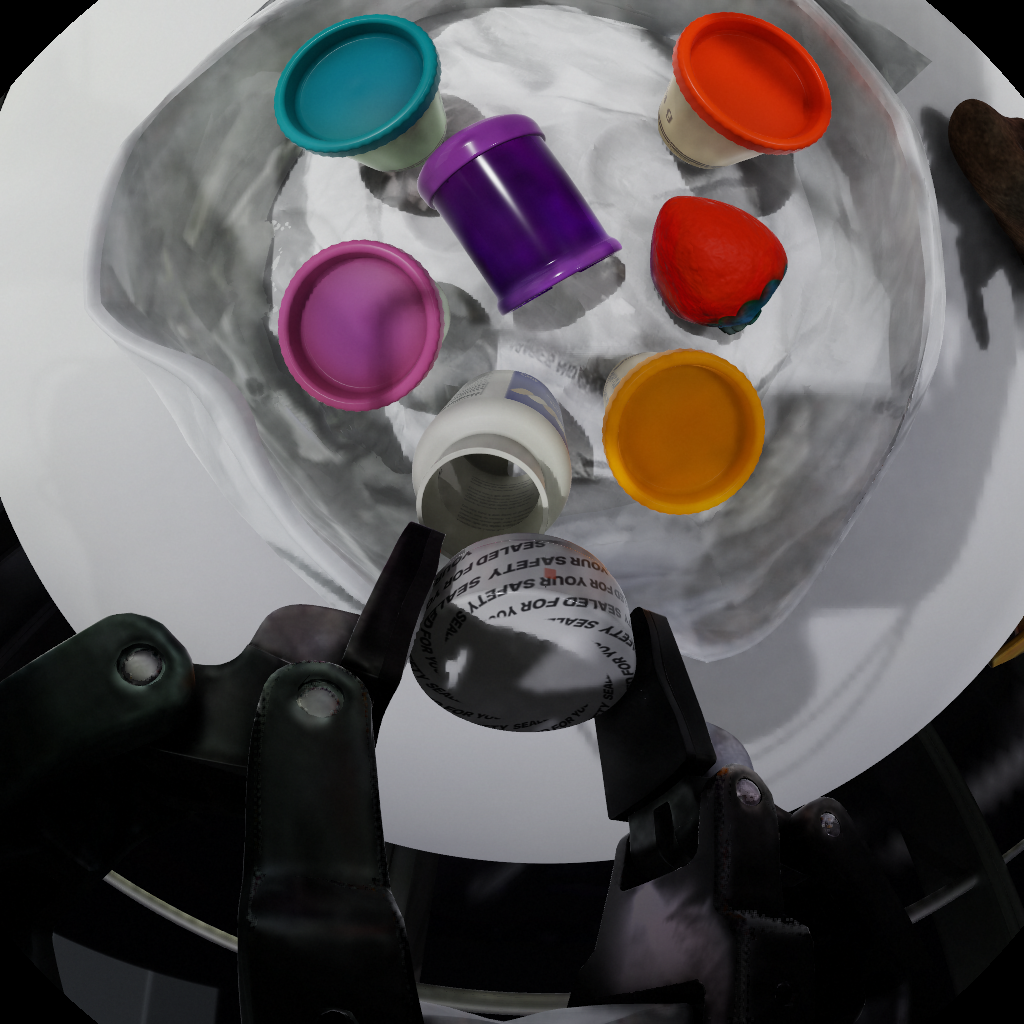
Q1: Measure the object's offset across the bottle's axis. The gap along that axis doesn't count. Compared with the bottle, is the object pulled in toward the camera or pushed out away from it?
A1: Pushed out
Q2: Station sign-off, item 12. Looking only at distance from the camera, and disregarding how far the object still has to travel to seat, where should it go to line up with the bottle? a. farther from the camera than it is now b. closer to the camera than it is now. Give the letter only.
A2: b
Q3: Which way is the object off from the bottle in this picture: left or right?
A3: right
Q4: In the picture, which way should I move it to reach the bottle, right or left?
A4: left
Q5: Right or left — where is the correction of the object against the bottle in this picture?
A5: Left
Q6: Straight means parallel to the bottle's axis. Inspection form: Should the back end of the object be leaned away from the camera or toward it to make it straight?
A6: The back end should be leaned 5.1° toward the camera.
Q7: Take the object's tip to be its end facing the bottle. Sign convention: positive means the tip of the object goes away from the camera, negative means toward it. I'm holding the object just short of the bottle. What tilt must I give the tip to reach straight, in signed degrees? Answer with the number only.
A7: 5.1
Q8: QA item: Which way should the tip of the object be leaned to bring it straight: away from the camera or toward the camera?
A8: The tip should be leaned 5.1° away from the camera.
